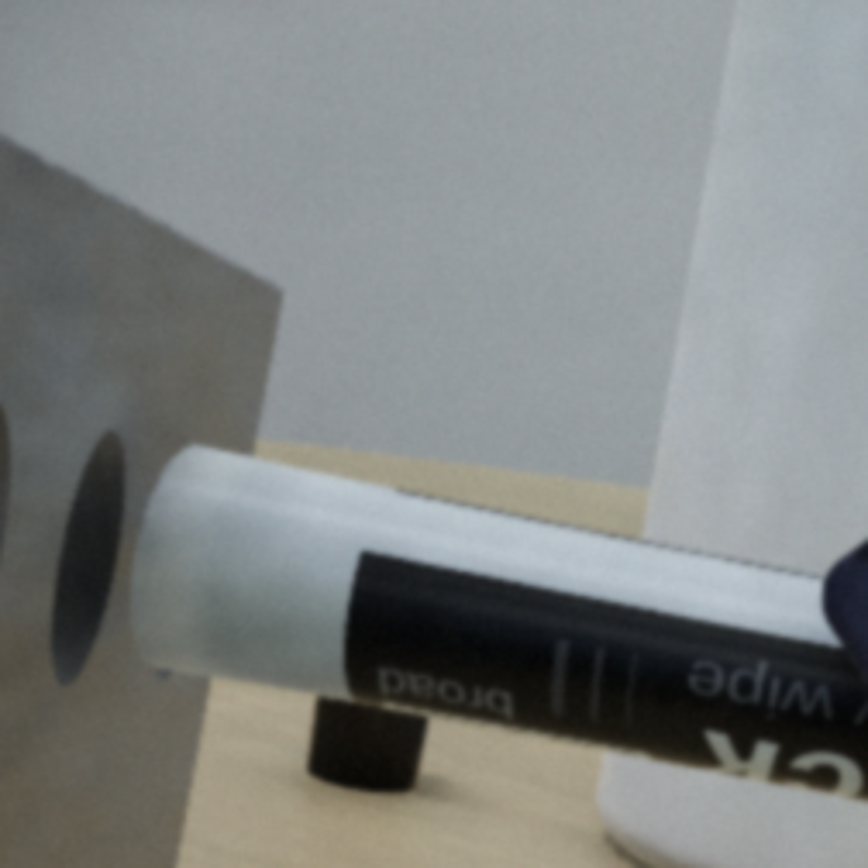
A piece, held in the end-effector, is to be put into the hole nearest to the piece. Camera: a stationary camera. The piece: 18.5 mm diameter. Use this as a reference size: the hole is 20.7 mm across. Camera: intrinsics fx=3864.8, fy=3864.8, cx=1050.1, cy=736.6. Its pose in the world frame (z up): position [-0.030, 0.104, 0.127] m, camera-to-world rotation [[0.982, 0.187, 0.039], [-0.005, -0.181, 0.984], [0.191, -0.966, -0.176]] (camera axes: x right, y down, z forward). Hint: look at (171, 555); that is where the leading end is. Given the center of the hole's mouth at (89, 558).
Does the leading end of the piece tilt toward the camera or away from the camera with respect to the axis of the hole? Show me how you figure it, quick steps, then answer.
If it were straight, the piece would be seen about 79° from end-on
It's seen about 71° from end-on
Its tail end leans 79 - 71 = 8° toward the camera, so its leading end points away from the camera
Answer: away
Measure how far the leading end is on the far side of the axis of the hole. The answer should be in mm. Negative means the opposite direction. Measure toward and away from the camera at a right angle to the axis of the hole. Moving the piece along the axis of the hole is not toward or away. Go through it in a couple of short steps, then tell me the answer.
Leading end at (171, 555), hole at (89, 558)
Gap along the axis ≈ 4.6 mm
Pushed straight in, it lands at (115, 544)
Its miss has a component of 23.2 px away from the camera
Scale that way ≈ 2.62 px/mm
Offset = 23.2 / 2.62 = 8.9 mm
Answer: +8.9
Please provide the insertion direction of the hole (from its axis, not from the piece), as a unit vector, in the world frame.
[-1.00, 0.00, 0.00]
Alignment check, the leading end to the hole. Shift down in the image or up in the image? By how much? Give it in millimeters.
1.5 mm down
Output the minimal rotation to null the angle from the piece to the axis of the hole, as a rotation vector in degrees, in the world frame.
[0, 1, 8]
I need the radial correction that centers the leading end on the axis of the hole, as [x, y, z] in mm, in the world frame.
[0.0, -9.0, 0.1]
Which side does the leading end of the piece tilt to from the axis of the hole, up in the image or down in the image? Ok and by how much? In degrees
0°
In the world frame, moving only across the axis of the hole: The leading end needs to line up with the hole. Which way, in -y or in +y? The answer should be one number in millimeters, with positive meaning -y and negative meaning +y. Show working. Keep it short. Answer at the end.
Move down in the image ≈ 1.5 mm, along [0.00, -0.18, -0.98]
Move away from the camera ≈ -8.9 mm, along [0.00, 0.98, -0.18]
y: 1.5 × -0.18 + -8.9 × 0.98 = -9.0 mm
Answer: +9.0
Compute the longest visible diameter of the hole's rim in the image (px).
260
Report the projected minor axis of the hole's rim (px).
56
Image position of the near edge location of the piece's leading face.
(133, 548)
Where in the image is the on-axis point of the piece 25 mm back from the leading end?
(465, 613)
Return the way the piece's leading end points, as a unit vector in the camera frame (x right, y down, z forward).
[-0.98, -0.19, 0.10]
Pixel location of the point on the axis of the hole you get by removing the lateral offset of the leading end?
(146, 569)
